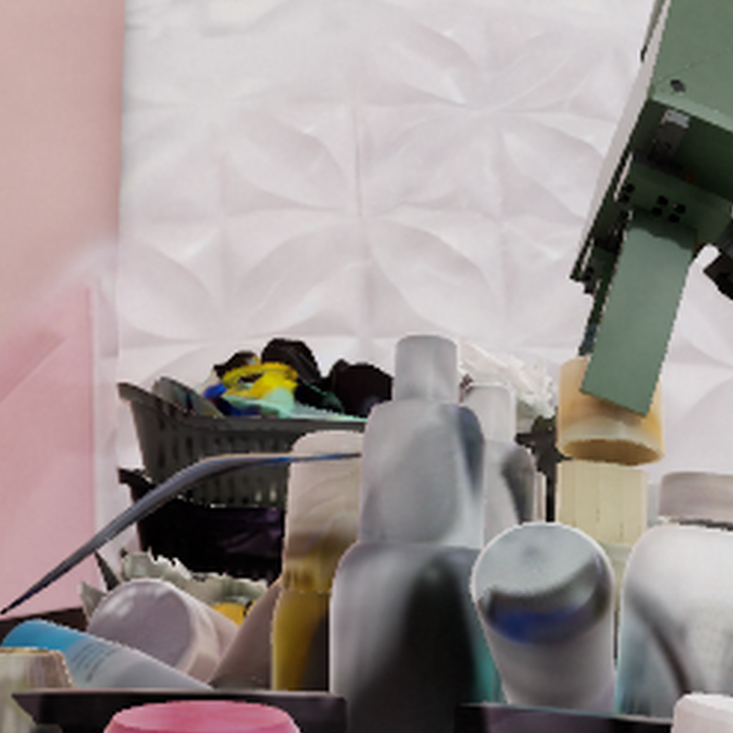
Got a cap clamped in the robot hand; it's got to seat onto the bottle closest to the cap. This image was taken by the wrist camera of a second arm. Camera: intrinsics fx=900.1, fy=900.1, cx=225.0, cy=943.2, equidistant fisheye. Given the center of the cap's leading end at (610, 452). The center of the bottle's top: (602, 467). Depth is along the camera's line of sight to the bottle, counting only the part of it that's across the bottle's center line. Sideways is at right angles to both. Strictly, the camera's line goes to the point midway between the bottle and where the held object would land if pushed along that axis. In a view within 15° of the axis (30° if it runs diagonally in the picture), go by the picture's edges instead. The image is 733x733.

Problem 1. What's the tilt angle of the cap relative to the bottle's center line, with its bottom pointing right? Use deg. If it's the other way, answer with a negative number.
1

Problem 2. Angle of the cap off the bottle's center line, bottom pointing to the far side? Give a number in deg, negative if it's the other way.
-7

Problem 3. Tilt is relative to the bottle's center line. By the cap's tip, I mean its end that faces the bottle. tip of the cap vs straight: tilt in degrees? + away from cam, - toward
-7°

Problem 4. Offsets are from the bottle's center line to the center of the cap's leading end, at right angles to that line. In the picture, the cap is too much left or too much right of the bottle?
Too much right

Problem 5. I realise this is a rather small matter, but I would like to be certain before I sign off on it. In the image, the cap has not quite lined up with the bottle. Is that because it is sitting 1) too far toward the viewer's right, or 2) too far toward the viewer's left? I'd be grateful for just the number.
1
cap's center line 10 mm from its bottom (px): (610, 427)
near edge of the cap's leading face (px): (611, 438)
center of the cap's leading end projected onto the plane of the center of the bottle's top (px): (610, 467)
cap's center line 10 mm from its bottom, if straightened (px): (611, 426)
